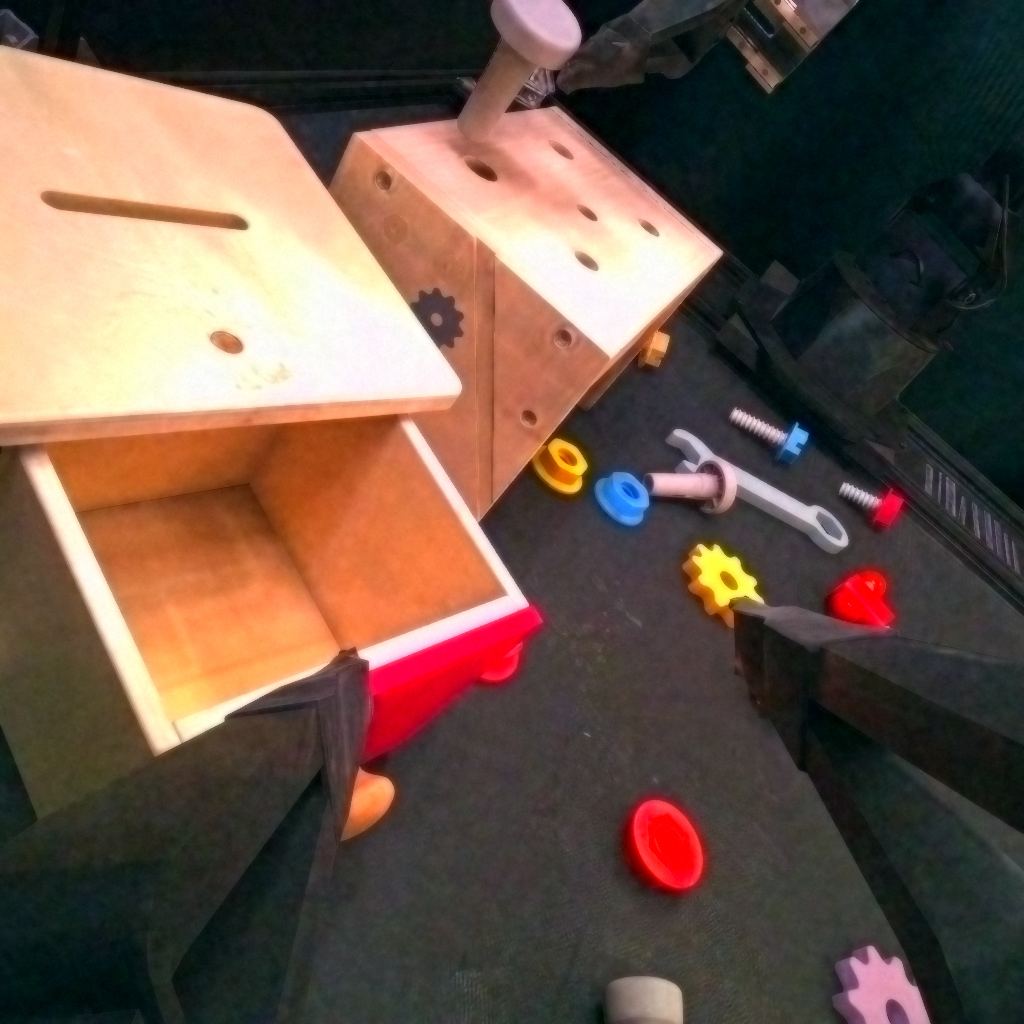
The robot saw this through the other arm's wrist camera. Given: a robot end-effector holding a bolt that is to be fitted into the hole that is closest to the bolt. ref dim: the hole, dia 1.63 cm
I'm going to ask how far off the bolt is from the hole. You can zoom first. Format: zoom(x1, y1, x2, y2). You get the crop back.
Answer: zoom(370, 0, 630, 260)
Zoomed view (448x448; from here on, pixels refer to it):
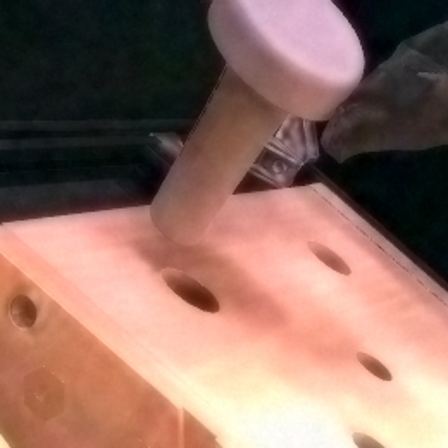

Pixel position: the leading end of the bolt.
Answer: (174, 223)

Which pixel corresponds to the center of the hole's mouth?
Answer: (190, 290)

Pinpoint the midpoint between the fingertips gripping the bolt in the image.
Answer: (270, 57)

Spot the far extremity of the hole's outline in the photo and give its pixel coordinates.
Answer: (196, 279)

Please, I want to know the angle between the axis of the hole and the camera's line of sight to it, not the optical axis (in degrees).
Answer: 70

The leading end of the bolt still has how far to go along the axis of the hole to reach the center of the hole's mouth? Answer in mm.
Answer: 11.0 mm

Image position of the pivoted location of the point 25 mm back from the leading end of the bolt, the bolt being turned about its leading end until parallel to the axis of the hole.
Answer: (229, 126)

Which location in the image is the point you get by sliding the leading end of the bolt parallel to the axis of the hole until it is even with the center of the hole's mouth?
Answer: (152, 264)

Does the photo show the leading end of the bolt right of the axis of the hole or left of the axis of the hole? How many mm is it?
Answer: 11.0 mm left

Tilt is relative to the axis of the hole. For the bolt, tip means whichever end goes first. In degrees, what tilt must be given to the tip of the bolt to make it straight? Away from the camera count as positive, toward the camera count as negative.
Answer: -14°

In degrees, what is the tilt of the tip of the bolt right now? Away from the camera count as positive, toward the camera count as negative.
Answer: +14°
